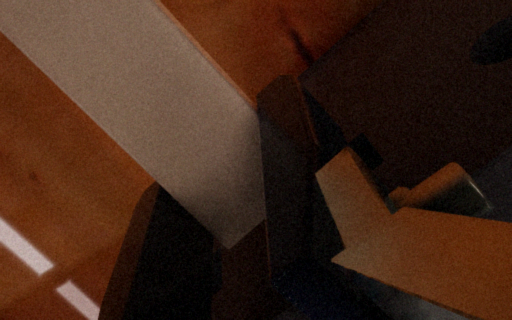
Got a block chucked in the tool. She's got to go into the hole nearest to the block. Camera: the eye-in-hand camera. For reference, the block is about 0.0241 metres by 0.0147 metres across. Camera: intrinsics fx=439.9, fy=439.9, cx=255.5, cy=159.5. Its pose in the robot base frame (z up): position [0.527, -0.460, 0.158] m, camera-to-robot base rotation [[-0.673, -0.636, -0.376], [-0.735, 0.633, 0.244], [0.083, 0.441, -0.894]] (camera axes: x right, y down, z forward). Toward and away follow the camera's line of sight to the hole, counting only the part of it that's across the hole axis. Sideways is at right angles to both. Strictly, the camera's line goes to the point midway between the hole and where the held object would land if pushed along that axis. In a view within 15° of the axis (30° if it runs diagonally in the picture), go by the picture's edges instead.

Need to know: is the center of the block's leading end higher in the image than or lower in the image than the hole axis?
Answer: Lower
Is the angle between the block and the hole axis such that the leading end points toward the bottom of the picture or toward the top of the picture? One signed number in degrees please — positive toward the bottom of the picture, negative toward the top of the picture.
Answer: +3
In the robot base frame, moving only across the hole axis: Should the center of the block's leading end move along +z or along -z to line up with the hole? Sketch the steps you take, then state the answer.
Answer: Move toward the bottom of the picture ≈ -12.9 mm, along [0.00, 0.97, 0.25]
Move to the far side ≈ 0.4 mm, along [0.00, 0.25, -0.97]
z: -12.9 × 0.25 + 0.4 × -0.97 = -3.6 mm
=> -z
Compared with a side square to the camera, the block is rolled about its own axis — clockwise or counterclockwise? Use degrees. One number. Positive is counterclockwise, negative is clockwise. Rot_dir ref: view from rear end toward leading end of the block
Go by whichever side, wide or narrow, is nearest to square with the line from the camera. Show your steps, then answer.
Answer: Across its leading end, its midline runs from (229, 236) to (309, 166)
Square to the camera, that would run from (229, 240) to (307, 164)
So it's rolled about 11° clockwise
=> -11
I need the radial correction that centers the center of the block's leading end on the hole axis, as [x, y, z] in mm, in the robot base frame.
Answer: [0.0, -12.4, -3.6]
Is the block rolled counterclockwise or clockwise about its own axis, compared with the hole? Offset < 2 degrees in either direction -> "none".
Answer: Counterclockwise
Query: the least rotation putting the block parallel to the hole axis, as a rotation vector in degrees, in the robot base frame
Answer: [0, -10, 0]
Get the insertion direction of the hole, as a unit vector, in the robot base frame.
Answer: [-1.00, 0.00, 0.00]
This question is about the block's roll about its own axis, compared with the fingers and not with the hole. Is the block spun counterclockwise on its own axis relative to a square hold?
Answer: Yes
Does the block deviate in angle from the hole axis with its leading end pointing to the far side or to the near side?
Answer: Near side
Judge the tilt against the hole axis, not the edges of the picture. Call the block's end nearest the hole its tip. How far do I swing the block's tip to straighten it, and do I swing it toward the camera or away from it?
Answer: 10°, away from the camera
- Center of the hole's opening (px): (328, 180)
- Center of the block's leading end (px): (268, 202)
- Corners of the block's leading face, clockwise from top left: (229, 223), (304, 157), (315, 176), (228, 251)
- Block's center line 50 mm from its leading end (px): (98, 28)
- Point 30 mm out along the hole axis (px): (238, 88)
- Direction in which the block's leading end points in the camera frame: [0.67, 0.71, 0.22]
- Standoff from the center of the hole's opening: 7.4 mm
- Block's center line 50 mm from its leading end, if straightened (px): (82, 33)
